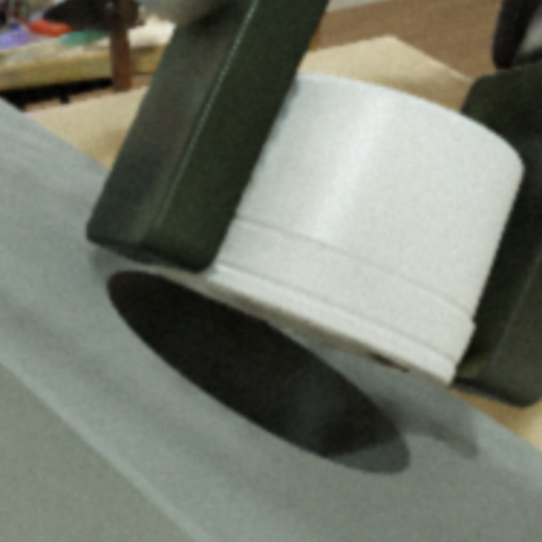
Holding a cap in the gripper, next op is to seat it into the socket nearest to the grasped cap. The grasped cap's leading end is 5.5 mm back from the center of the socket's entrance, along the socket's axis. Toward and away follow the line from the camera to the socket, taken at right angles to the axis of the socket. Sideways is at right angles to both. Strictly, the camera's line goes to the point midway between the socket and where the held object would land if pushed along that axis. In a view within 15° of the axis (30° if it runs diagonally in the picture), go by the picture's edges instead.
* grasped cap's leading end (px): (284, 321)
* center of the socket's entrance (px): (252, 359)
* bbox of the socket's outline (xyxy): [107, 270, 410, 474]
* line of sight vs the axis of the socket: 74°
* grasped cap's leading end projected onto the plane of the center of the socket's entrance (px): (256, 361)
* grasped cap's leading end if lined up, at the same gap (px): (279, 319)
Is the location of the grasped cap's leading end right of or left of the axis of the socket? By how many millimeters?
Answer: right, 0.5 mm
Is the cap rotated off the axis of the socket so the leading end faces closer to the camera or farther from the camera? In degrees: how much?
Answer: closer, 16°
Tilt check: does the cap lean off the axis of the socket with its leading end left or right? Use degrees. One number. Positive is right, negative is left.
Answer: 10
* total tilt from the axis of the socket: 19°
